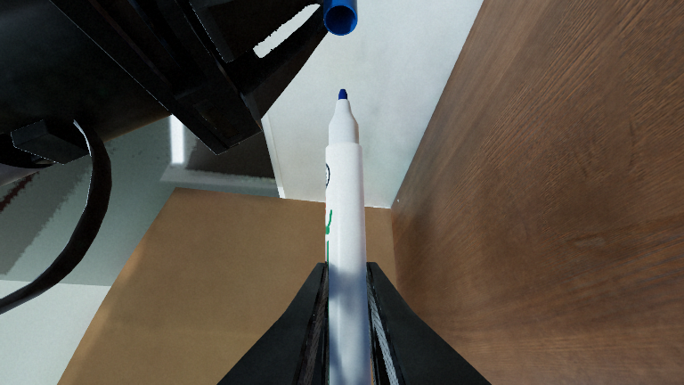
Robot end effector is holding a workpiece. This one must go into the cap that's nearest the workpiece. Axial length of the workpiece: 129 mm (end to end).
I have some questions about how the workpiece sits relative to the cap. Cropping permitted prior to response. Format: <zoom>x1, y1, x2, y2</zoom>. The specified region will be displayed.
<zoom>250, 0, 470, 220</zoom>
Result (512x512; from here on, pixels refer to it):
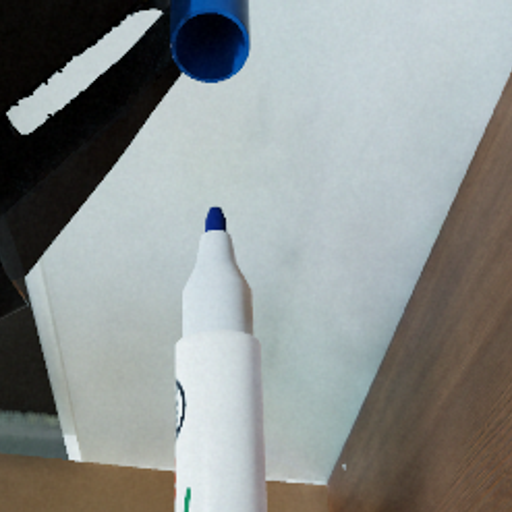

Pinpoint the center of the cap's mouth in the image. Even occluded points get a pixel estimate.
[210, 48]

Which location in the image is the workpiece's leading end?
[215, 206]

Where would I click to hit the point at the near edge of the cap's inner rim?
[210, 12]

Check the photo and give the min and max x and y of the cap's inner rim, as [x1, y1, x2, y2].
[175, 13, 245, 79]

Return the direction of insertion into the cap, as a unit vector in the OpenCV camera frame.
[0.00, -0.96, 0.27]

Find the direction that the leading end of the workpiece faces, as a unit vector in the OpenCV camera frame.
[-0.02, -0.98, 0.18]

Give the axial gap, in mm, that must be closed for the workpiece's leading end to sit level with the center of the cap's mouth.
30 mm

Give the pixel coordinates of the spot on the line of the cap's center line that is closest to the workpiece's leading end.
[210, 178]

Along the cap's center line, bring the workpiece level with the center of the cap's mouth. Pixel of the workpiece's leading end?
[215, 82]

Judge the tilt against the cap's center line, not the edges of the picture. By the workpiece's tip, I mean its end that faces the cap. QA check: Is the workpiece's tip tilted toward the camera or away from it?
The tip is tilted 6° toward the camera.

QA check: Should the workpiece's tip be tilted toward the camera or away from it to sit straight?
The tip should be tilted 6° away from the camera.

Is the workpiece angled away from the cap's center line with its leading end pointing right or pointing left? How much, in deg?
1° left

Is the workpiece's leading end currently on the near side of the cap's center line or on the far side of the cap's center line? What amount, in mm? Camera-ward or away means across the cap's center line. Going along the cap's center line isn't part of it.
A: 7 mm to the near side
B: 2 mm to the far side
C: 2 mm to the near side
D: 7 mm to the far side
D

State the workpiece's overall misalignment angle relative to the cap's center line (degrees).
6
